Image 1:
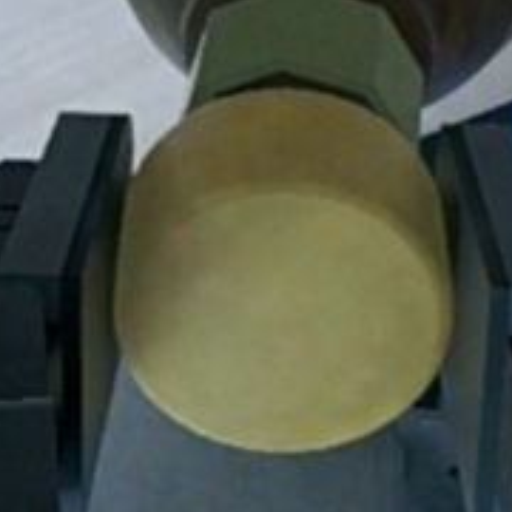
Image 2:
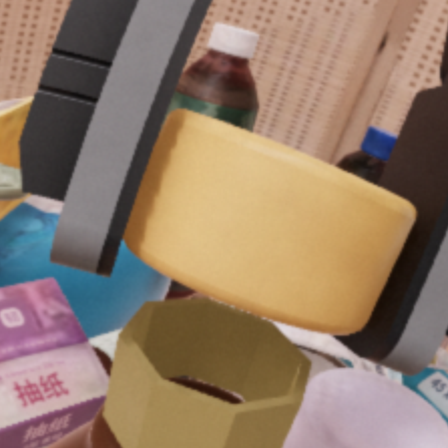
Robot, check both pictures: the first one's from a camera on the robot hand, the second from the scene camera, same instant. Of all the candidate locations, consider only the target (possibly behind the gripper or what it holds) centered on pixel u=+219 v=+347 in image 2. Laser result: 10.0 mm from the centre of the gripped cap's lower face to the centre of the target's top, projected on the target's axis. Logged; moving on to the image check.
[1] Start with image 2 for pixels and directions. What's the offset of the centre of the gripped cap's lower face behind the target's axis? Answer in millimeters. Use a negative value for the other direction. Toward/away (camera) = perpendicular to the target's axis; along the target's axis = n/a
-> 0.4
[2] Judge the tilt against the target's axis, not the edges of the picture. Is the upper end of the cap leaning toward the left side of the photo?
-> No
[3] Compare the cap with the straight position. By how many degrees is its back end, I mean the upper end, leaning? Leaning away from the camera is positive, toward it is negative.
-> +12°
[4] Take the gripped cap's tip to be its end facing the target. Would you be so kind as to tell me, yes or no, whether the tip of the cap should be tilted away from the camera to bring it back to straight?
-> Yes
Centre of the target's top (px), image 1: (292, 156)
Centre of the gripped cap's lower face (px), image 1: (282, 223)
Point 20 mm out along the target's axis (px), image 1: (270, 302)
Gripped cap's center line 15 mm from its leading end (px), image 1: (282, 317)
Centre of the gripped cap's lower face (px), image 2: (242, 277)
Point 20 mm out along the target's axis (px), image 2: (269, 203)
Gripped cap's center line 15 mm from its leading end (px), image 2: (292, 162)
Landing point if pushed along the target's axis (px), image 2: (219, 346)
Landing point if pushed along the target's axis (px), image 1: (292, 153)
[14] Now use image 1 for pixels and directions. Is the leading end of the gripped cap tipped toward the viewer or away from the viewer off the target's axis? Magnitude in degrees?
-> Away, 12°
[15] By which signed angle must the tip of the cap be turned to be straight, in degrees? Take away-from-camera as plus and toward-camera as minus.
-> -12°
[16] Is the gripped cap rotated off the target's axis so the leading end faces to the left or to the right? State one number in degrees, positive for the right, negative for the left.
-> -5
